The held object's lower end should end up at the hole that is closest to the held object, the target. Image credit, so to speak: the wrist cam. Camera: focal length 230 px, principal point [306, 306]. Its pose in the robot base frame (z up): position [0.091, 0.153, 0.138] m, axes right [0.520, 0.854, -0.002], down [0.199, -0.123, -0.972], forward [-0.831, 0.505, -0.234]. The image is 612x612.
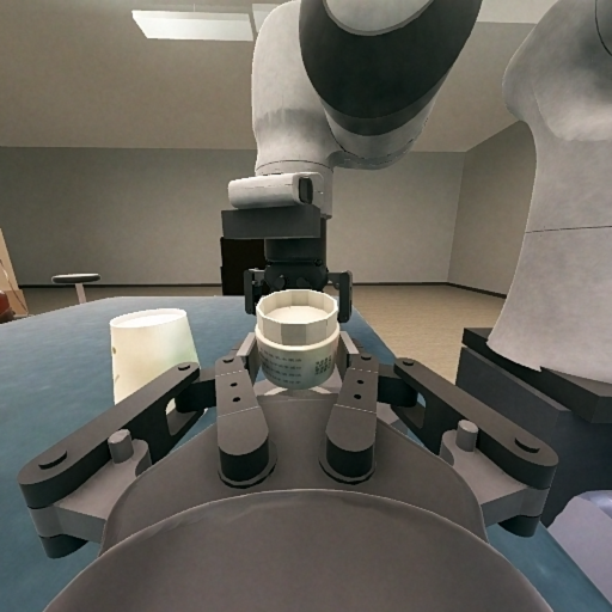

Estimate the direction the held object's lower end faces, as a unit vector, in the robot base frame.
[-0.18, 0.10, -0.98]
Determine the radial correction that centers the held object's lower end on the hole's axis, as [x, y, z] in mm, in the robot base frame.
[-0.4, -0.5, 0.0]
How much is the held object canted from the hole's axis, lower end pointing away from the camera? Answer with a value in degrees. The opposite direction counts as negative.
12
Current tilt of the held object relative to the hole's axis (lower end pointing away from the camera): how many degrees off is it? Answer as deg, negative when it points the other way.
12
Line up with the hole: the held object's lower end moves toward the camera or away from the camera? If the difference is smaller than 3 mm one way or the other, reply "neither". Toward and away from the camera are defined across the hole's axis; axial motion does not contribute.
neither
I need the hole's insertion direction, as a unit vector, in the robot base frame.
[0.00, 0.00, -1.00]
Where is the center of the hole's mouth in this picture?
[298, 410]
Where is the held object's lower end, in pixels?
[298, 363]
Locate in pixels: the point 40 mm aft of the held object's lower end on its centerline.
[297, 310]
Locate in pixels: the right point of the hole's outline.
[335, 409]
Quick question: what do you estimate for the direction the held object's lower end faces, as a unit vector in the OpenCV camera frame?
[0.00, 0.90, 0.43]
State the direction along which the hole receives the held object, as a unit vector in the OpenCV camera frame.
[0.00, 0.97, 0.23]
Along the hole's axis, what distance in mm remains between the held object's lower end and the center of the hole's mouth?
36.2 mm
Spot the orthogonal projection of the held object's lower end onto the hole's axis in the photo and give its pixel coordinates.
[297, 363]
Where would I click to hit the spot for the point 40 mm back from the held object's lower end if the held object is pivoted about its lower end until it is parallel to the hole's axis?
[297, 305]
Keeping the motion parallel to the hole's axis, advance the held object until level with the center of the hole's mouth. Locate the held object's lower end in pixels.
[298, 410]
